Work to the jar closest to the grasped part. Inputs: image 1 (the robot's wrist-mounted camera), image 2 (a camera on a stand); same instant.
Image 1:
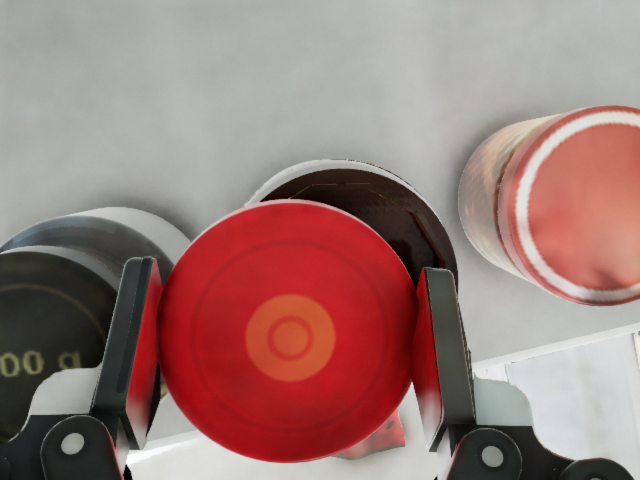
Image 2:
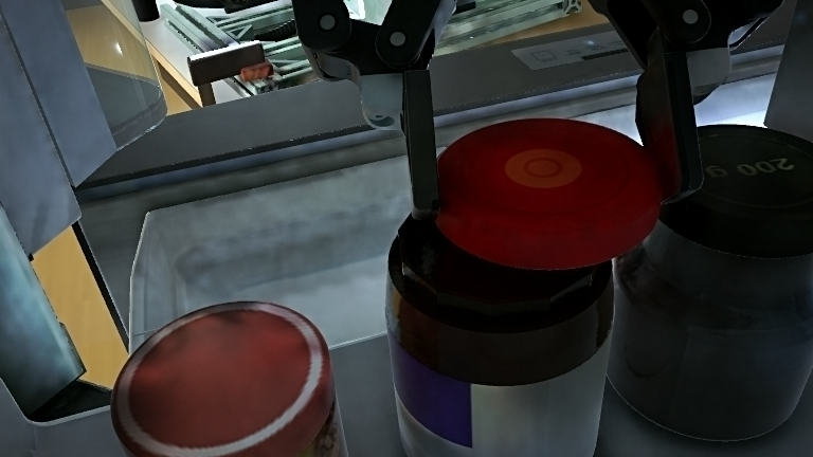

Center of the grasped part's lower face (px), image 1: [289, 326]
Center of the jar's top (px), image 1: [344, 292]
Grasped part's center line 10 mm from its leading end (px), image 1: [290, 337]
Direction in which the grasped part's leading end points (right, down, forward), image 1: [-0.06, -0.13, 0.99]
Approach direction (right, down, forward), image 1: [-0.04, -0.11, 0.99]
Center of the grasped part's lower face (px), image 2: [541, 200]
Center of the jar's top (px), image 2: [497, 235]
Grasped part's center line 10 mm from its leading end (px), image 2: [542, 170]
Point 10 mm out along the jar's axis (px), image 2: [498, 206]
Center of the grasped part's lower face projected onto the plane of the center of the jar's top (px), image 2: [541, 215]
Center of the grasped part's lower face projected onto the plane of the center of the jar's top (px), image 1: [289, 321]
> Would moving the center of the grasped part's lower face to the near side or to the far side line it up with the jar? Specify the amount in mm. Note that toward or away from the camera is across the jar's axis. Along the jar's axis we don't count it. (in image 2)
10.5 mm to the near side
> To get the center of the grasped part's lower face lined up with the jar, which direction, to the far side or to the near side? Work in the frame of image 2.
Near side
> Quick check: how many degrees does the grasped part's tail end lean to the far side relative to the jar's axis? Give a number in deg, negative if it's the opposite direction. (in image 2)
1.0
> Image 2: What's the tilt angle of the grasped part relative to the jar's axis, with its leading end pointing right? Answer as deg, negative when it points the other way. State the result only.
1.5
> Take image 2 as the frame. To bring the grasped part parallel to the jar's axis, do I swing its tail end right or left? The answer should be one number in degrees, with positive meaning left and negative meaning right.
-1.5
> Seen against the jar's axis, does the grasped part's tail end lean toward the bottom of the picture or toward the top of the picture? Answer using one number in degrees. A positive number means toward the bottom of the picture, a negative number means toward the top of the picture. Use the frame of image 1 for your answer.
1.3
